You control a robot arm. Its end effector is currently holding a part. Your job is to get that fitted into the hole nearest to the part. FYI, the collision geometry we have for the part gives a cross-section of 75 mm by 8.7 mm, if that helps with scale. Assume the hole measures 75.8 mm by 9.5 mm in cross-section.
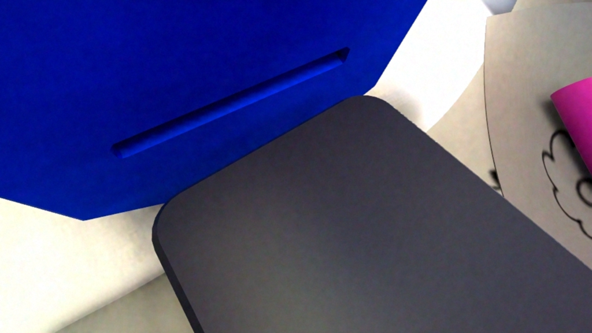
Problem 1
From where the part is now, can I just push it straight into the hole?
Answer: No. Tilt the part's back end 9° left and 15° away from the camera, pivoting on its leading end. Twist it 2° counterclockwise, as seen from its back end. Then guide it straight in.

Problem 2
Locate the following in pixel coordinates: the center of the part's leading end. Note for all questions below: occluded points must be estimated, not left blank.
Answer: [268, 146]

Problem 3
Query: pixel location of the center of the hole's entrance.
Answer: [241, 99]

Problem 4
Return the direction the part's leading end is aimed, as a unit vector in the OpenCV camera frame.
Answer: [-0.58, -0.68, 0.45]

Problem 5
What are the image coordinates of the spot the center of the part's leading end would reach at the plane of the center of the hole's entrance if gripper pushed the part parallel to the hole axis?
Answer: [241, 99]

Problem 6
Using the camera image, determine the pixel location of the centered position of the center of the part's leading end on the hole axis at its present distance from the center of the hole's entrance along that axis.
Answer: [268, 146]
